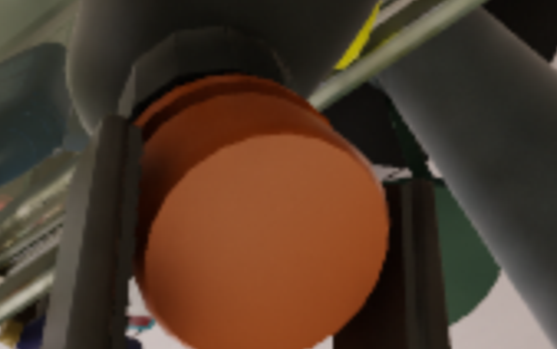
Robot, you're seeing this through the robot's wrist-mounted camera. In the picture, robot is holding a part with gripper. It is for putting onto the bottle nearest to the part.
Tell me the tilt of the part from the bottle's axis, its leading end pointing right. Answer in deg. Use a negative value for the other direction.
-11
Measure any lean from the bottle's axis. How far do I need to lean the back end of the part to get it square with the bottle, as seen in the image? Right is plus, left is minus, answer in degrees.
-11°
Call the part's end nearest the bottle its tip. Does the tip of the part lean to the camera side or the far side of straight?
It leans to the far side, by 7°.
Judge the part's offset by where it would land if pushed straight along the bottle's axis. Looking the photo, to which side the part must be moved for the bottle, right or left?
Left
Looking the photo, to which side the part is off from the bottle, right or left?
Right
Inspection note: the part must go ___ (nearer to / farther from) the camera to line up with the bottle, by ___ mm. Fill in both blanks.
Nearer to, 3.4 mm
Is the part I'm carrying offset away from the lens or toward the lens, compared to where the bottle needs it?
It's offset away from the lens.
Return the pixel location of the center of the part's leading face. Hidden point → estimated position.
(226, 193)
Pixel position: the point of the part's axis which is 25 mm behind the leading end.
(264, 247)
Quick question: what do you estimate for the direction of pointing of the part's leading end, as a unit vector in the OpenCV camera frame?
[-0.22, -0.40, 0.89]
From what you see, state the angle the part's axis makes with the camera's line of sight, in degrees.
25 degrees
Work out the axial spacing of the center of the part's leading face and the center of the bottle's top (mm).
5.3 mm
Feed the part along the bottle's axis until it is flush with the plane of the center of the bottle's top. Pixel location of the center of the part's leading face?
(224, 180)
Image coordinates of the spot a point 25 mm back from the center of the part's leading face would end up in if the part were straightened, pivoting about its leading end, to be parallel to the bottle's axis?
(237, 268)
